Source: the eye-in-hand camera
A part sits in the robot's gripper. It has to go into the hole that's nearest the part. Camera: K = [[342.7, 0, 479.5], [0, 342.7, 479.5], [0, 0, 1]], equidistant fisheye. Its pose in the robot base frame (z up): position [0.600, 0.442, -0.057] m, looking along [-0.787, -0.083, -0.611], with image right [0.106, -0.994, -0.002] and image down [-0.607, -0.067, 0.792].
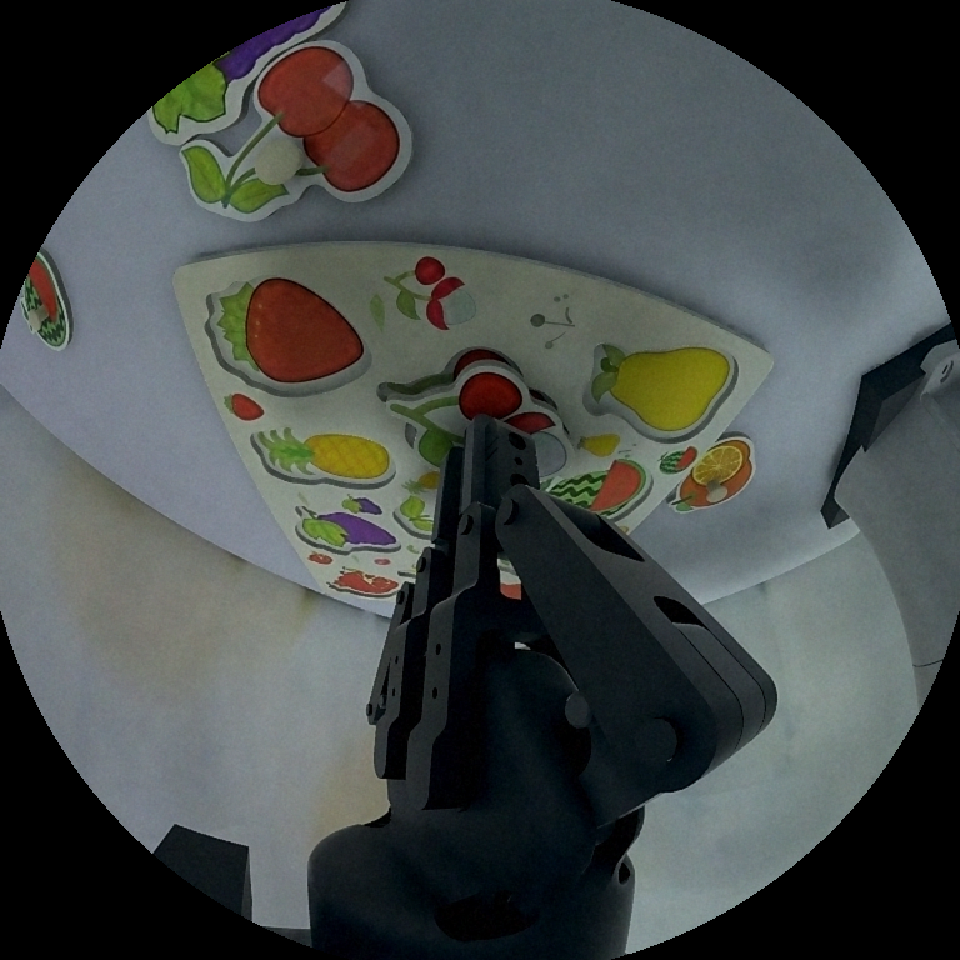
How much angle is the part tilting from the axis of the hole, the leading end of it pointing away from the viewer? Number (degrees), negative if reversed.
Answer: -0.9
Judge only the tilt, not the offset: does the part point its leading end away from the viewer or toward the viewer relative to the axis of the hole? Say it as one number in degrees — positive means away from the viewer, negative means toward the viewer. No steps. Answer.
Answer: -0.9
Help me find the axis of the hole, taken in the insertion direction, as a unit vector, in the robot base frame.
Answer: [0.00, 0.00, -1.00]
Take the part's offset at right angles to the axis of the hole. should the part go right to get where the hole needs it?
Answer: no
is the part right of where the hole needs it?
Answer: yes
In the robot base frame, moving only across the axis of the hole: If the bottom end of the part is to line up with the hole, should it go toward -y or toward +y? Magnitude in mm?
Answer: +y, 2.8 mm
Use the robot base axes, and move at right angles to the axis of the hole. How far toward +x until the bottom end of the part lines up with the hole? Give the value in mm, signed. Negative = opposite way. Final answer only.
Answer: +3.1
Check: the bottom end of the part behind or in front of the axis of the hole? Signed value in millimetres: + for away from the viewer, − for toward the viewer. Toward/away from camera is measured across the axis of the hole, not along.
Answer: +3.4
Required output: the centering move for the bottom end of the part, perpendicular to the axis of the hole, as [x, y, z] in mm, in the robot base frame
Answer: [3.1, 2.8, 0.0]
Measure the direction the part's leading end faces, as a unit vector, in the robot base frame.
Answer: [0.02, 0.01, -1.00]
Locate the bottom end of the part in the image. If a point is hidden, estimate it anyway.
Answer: [486, 434]
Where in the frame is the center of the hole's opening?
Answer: [479, 425]
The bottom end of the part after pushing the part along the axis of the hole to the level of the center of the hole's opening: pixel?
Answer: [486, 432]
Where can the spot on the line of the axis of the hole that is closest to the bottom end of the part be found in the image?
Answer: [479, 428]
